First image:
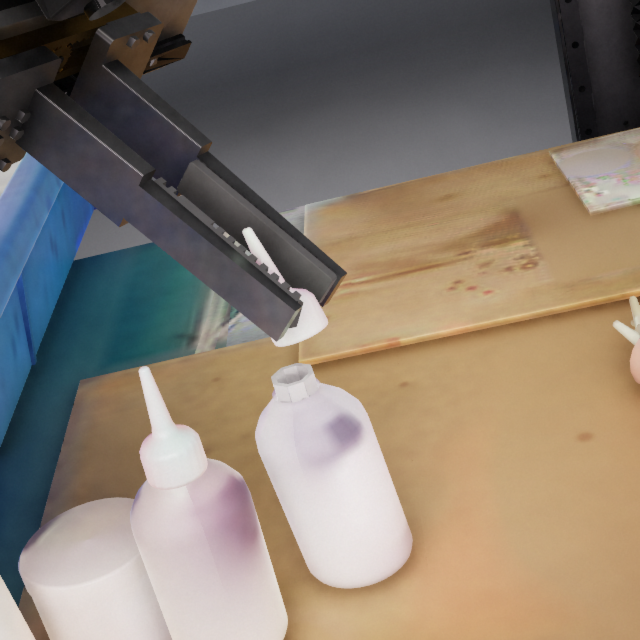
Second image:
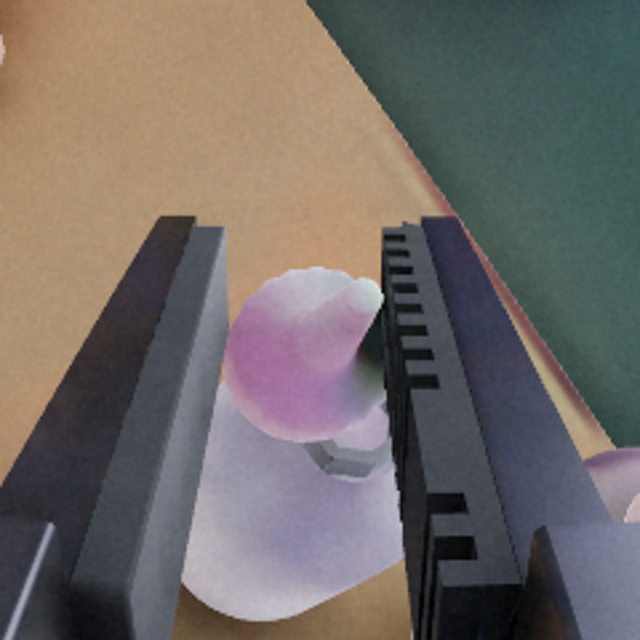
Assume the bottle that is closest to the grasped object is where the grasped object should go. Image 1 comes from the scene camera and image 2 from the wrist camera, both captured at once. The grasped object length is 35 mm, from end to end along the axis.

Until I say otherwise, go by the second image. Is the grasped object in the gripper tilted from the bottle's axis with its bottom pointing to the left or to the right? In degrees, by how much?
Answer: left, 5°
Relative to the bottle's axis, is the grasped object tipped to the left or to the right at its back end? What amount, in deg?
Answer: right, 5°
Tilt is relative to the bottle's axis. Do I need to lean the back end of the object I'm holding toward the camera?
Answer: No.
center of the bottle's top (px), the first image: (292, 374)
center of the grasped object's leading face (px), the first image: (302, 334)
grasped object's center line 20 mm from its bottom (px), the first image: (271, 274)
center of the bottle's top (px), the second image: (358, 410)
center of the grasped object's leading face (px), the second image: (301, 363)
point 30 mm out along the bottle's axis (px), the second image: (414, 295)
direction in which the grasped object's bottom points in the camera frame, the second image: [-0.14, 0.24, 0.96]
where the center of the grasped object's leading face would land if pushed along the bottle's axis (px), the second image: (292, 392)
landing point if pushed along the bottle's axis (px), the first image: (310, 361)
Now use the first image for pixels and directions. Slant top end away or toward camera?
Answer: toward
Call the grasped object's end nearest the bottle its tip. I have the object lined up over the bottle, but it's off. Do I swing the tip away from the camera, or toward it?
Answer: Away from the camera.
